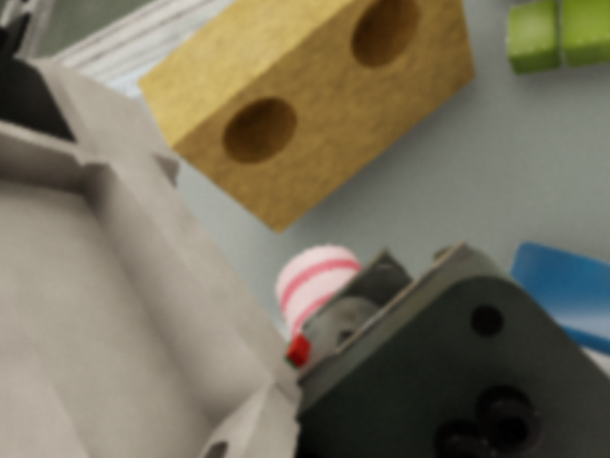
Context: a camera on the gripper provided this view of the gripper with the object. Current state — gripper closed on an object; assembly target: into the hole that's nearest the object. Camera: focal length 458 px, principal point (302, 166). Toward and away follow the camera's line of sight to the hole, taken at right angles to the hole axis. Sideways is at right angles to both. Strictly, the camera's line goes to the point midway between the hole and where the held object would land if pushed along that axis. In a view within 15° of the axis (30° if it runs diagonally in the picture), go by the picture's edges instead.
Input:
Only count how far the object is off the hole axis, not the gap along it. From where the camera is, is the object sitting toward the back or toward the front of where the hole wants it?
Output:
back
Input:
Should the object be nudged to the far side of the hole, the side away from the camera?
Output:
No
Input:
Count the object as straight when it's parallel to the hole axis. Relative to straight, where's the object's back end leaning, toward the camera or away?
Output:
It's leaning toward the camera.
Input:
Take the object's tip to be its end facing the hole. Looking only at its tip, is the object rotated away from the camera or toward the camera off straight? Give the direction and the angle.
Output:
Away from the camera, 14°
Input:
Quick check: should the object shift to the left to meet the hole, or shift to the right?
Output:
It should shift to the right.
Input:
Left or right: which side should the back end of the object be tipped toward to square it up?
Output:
Right
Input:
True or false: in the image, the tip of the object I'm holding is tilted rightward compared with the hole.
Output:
True
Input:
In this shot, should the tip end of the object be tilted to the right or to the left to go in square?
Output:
It should be tilted to the left.
